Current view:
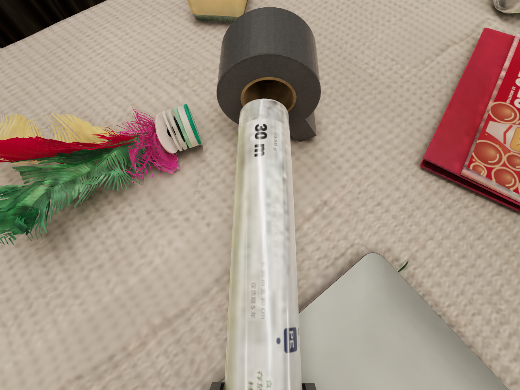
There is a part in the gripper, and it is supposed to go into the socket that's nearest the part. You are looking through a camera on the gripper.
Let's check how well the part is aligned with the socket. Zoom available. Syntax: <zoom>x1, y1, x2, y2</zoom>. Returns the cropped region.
<zoom>130, 0, 440, 310</zoom>
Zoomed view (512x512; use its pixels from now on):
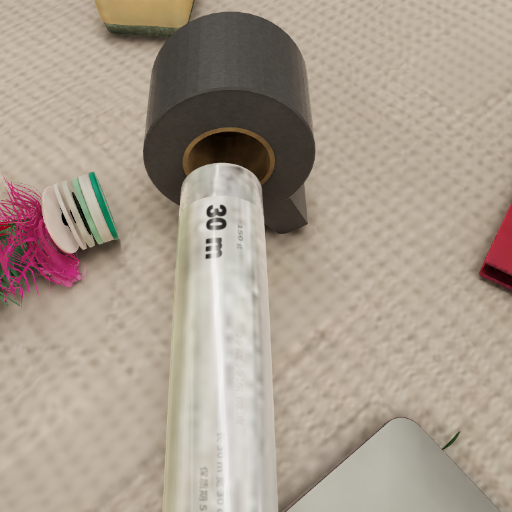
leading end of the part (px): (221, 190)
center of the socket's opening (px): (228, 165)
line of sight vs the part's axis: 50°
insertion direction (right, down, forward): [0.01, -0.92, 0.39]
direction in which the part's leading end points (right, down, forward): [0.01, -0.92, 0.38]
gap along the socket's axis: 14.9 mm
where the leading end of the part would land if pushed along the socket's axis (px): (221, 165)
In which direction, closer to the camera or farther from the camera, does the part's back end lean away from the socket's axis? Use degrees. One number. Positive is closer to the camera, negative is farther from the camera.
-1
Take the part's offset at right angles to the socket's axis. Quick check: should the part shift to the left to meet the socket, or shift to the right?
It should shift to the right.
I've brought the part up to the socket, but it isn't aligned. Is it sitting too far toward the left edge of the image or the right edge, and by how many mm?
The left edge, 3.3 mm
